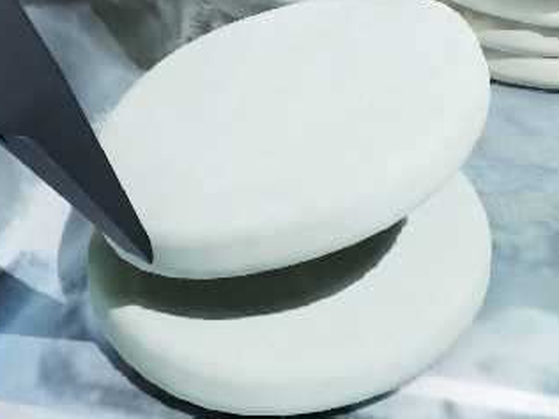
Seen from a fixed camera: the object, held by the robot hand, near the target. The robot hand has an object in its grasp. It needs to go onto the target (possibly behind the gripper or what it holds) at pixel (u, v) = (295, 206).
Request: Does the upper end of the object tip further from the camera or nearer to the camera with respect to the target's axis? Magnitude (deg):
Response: nearer, 1.8 degrees
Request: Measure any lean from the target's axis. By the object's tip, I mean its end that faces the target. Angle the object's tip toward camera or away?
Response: toward
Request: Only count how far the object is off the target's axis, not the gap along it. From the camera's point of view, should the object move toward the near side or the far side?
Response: Toward the near side.
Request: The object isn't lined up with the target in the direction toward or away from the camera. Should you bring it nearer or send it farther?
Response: Nearer
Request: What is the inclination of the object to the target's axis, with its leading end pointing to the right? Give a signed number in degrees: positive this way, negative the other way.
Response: 15.8
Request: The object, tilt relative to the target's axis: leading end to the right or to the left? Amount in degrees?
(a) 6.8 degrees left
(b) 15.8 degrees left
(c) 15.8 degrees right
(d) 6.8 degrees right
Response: c
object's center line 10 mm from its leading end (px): (280, 82)
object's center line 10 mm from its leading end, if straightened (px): (295, 79)
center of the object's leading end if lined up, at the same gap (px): (293, 141)
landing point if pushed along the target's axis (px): (297, 188)
